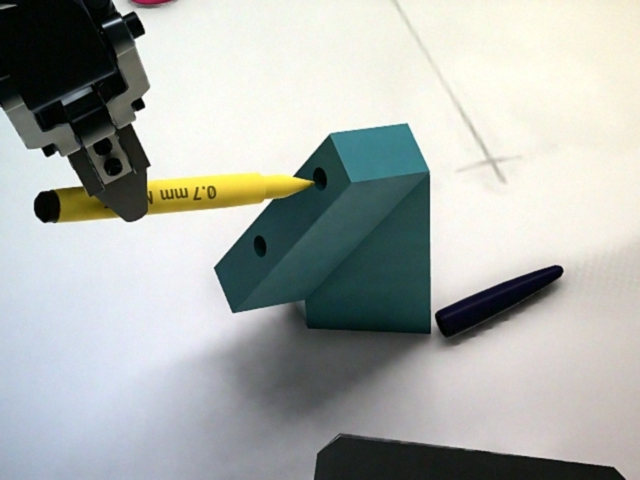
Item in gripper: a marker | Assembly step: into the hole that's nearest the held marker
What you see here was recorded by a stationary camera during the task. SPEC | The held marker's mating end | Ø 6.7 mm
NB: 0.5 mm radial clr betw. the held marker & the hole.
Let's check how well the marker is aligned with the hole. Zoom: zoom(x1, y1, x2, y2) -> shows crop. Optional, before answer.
zoom(210, 120, 350, 260)
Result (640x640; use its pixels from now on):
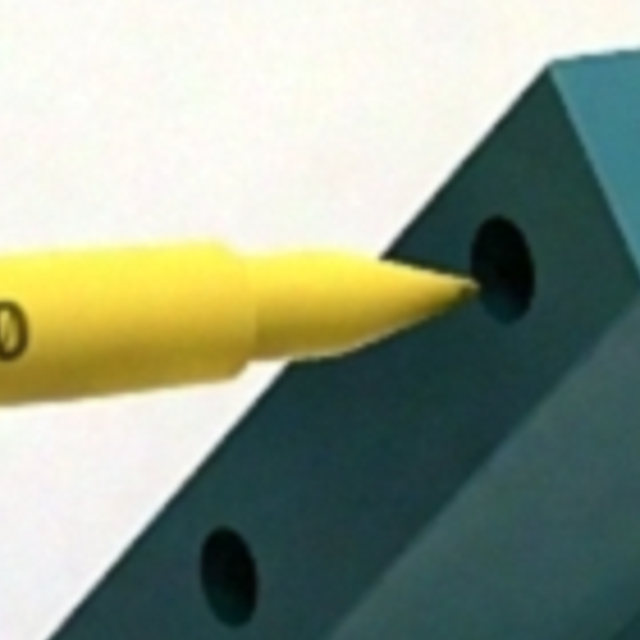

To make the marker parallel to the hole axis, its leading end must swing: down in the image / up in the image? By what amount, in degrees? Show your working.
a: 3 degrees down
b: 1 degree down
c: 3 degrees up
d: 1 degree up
Leading end at (478, 289)
30 mm back along its center line: (121, 320)
If it were straight, that would be at (129, 340)
The difference has a component of 20.5 px up in the image
At about 14.33 px/mm, that's 20.5 / 14.33 = 1.4 mm
Its back end leans asin(1.4 / 30) = 3° that way, so its leading end points down in the image
Answer: c

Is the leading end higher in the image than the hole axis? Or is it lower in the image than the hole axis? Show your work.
Leading end at (478, 289), hole at (502, 270)
Gap along the axis ≈ 1.5 mm
Pushed straight in, it lands at (495, 286)
Its miss has a component of 15.4 px down in the image
Scale that way ≈ 13.94 px/mm
Offset = 15.4 / 13.94 = 1.1 mm
Answer: lower

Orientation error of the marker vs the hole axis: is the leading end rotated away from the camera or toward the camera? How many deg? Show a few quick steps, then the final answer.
Leading end at (478, 289)
30 mm back along its center line: (121, 320)
If it were straight, that would be at (129, 340)
The difference has a component of 5.7 px away from the camera
At about 7.74 px/mm, that's 5.7 / 7.74 = 0.7 mm
Its back end leans asin(0.7 / 30) = 1° that way, so its leading end points toward the camera
Answer: 1 degree toward

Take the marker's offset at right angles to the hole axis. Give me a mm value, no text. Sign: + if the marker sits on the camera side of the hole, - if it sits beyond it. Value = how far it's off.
-1.2

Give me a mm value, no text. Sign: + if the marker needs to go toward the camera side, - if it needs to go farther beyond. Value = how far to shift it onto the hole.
1.2
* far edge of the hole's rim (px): (471, 274)
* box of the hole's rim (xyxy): [470, 216, 534, 323]
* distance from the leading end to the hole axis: 1.6 mm
